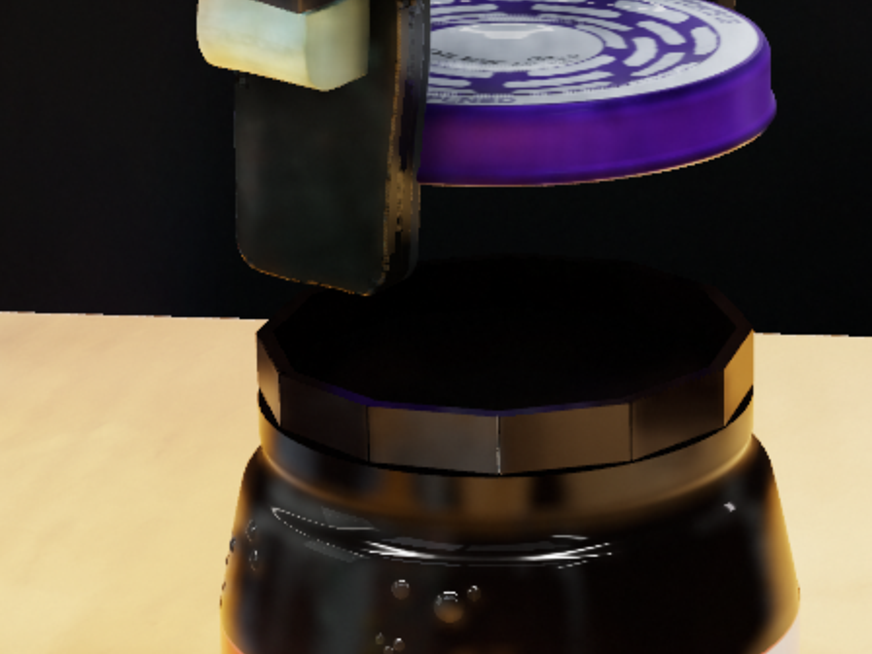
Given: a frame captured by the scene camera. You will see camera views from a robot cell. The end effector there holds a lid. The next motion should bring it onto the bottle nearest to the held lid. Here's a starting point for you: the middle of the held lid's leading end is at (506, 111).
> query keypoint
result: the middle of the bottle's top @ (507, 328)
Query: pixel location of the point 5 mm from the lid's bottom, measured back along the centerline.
(505, 72)
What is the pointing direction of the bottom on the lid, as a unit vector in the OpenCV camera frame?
[0.00, 0.95, 0.30]
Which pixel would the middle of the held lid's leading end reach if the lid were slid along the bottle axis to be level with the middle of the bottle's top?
(509, 277)
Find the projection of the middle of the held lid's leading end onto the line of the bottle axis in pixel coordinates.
(504, 157)
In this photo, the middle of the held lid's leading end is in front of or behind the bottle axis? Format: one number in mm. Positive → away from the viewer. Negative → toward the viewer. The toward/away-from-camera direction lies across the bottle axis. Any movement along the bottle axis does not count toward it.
19.8
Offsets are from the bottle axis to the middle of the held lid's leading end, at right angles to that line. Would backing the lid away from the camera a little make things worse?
Yes
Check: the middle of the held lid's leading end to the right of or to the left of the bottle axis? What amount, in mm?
0.3 mm right
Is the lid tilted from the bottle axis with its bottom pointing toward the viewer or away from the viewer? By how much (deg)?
1° toward
